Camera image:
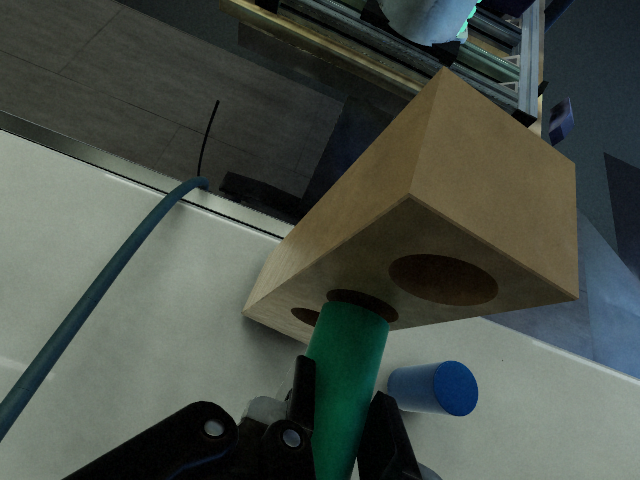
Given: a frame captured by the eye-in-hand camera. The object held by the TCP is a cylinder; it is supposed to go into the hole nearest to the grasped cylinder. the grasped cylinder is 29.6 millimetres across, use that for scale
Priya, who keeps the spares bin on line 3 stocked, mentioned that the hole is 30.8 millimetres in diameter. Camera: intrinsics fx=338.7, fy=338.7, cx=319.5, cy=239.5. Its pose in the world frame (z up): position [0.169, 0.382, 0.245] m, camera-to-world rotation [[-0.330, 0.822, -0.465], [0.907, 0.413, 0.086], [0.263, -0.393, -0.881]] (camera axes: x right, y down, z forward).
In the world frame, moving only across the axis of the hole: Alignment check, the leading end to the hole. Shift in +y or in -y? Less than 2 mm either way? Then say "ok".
ok
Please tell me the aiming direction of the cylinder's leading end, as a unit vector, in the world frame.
[-1.00, 0.01, 0.01]
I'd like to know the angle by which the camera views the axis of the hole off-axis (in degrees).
70.5 deg
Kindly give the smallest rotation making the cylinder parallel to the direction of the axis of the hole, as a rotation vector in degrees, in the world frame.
[0, -1, 0]
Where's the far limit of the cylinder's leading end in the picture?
[353, 325]
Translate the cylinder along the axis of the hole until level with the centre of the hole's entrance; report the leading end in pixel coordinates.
[357, 310]
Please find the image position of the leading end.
[355, 316]
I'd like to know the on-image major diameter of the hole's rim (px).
76 px
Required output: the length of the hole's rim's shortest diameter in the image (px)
25 px
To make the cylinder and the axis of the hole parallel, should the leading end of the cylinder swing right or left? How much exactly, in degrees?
Left, 0.5 deg
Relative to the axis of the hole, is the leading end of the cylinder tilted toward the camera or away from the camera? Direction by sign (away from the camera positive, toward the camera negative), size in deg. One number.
-0.6
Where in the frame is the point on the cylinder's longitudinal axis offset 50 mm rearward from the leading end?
[315, 445]
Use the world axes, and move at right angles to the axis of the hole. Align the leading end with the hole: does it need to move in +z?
Yes
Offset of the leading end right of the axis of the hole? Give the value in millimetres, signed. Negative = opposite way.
-1.1
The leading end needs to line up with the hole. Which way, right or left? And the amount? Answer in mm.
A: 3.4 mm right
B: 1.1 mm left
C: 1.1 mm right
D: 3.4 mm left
C
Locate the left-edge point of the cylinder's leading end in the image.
[322, 305]
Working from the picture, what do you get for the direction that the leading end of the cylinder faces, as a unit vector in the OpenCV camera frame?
[0.34, -0.82, 0.46]
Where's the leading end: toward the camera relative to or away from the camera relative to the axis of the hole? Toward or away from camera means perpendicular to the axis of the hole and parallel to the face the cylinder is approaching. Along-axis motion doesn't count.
Away
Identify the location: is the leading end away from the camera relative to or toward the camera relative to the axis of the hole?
Away
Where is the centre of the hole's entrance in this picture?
[361, 306]
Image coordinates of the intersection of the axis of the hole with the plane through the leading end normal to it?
[359, 312]
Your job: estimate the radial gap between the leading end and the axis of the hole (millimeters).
6.3 mm
